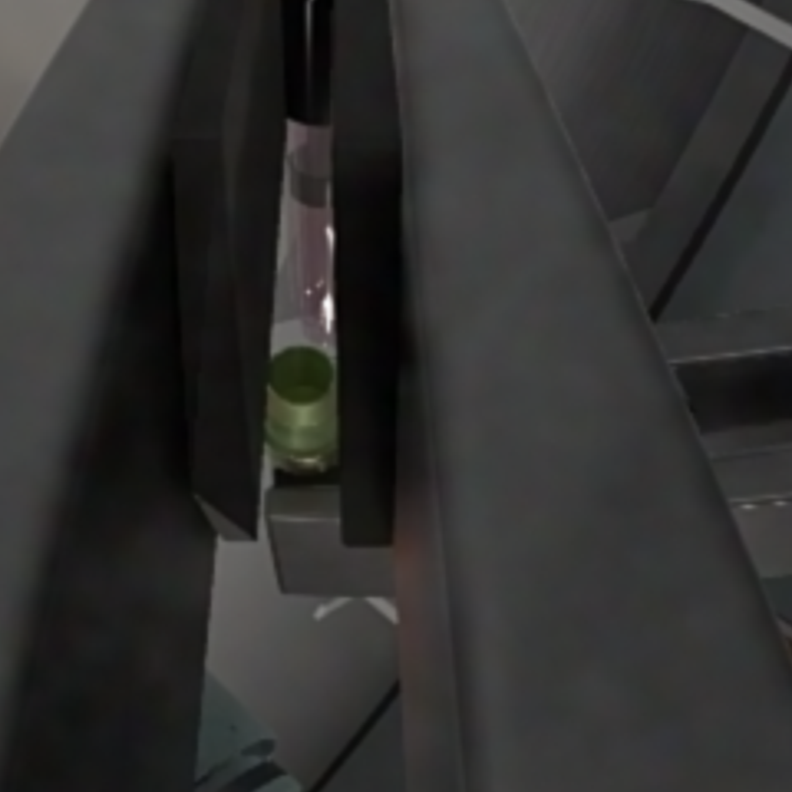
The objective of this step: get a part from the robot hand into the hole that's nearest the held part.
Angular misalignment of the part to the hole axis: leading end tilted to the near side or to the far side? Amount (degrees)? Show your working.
Leading end at (327, 328)
30 mm back along its center line: (320, 99)
If it were straight, that would be at (321, 143)
The difference has a component of 48.6 px to the far side
At about 8.01 px/mm, that's 48.6 / 8.01 = 6.1 mm
Its tail end leans asin(6.1 / 30) = 12° that way, so its leading end points to the near side
Final answer: 12° to the near side
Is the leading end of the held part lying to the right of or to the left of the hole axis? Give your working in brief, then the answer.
Leading end at (327, 328), hole at (300, 374)
Gap along the axis ≈ 3.3 mm
Pushed straight in, it lands at (327, 343)
Its miss has a component of 29.1 px right
Scale that way ≈ 9.15 px/mm
Offset = 29.1 / 9.15 = 3.2 mm
Final answer: right
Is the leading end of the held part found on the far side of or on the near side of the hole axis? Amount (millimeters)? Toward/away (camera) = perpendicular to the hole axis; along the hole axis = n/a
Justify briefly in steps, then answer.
Leading end at (327, 328), hole at (300, 374)
Gap along the axis ≈ 3.3 mm
Pushed straight in, it lands at (327, 343)
Its miss has a component of 29.3 px to the far side
Scale that way ≈ 7.66 px/mm
Offset = 29.3 / 7.66 = 3.8 mm
Final answer: 3.8 mm to the far side
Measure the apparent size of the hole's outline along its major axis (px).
66
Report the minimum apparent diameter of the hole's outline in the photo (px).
55
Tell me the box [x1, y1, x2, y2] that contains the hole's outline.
[267, 347, 333, 402]
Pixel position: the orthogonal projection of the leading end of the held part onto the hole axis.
(298, 358)
